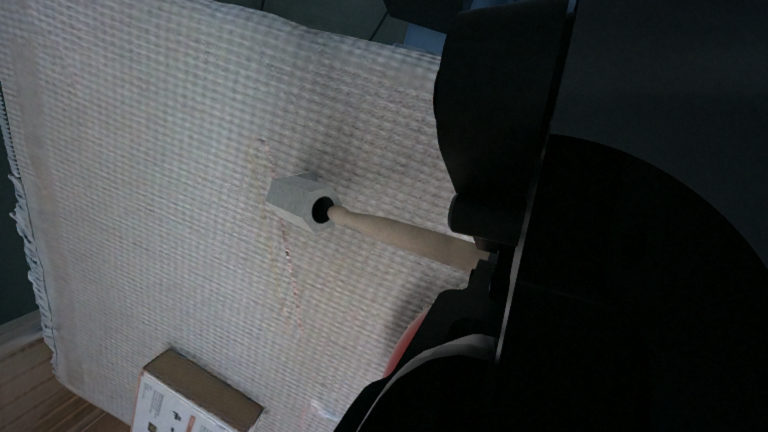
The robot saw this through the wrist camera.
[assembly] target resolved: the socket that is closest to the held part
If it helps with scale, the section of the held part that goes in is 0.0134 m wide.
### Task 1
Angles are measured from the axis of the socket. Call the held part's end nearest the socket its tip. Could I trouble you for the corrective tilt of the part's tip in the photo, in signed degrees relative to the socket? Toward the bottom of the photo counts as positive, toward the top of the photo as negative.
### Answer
-2°

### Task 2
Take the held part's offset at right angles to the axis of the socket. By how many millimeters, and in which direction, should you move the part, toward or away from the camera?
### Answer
5 mm toward the camera
